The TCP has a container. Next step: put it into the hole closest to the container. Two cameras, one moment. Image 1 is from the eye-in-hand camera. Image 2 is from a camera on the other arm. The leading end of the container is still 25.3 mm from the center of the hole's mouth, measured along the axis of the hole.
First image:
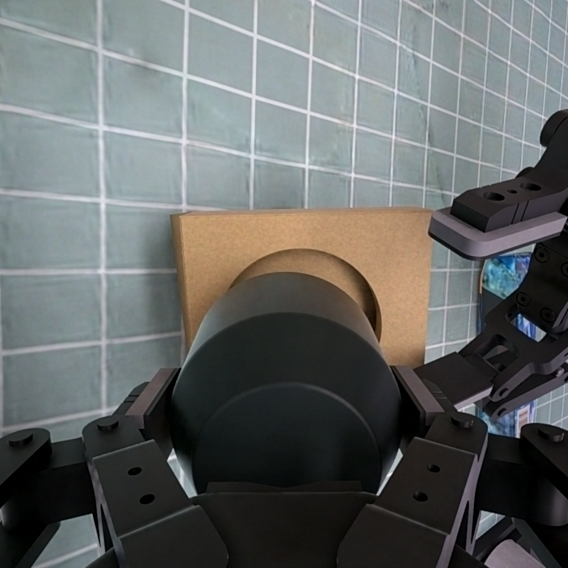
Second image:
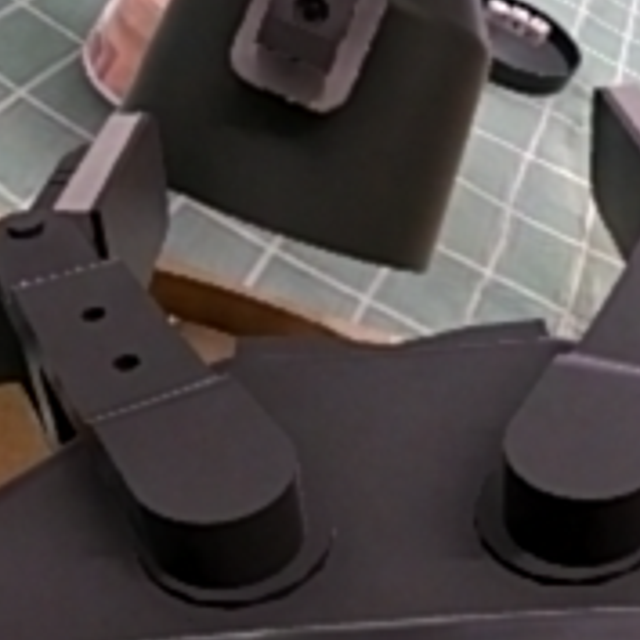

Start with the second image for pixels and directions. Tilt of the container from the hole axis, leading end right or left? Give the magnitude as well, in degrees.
Left, 1.3°

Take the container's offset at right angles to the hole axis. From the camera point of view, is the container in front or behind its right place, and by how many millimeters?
Behind, 7.4 mm

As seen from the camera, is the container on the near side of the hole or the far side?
far
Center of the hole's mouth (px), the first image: (299, 329)
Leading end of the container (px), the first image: (285, 361)
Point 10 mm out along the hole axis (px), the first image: (300, 337)
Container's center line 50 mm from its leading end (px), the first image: (286, 428)
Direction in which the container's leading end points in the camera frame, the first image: [0.00, -0.22, 0.98]
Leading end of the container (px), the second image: (264, 210)
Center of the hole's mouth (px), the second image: (242, 327)
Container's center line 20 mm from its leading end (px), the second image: (296, 126)
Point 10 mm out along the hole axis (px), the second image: (257, 285)
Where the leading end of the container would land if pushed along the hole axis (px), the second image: (226, 314)
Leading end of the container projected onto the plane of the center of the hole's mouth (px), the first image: (285, 339)

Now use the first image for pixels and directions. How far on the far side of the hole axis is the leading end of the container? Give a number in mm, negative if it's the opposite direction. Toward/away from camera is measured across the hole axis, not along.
4.4
